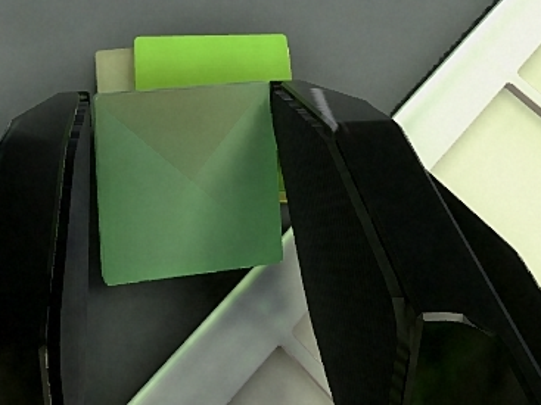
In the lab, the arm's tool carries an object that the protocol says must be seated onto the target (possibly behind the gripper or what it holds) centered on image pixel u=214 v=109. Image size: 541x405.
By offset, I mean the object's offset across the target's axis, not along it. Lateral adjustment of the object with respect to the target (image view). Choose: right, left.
Right
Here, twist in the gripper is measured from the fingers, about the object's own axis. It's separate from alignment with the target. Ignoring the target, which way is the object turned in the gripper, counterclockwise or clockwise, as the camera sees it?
It's turned counterclockwise in the gripper.
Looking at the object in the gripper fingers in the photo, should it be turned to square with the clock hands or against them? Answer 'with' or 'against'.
with
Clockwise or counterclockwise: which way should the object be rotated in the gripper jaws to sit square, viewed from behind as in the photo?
Clockwise
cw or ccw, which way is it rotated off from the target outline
ccw
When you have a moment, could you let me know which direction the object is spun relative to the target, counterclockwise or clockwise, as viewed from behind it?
Counterclockwise
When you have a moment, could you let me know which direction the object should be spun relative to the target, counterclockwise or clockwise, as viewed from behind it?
Clockwise
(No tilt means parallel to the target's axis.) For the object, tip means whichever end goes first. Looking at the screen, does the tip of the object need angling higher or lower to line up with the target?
Lower
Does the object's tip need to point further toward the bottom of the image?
Yes
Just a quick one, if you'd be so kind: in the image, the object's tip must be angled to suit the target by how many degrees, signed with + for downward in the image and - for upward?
+21.4°
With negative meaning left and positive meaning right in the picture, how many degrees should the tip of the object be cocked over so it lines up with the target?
11.1°
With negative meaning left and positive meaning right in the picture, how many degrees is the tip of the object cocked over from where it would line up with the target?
-11.1°
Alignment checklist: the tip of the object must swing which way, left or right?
right
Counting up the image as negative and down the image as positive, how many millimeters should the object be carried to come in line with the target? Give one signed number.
-12 mm
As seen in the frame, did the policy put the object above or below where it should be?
Below
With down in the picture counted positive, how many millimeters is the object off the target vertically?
12 mm
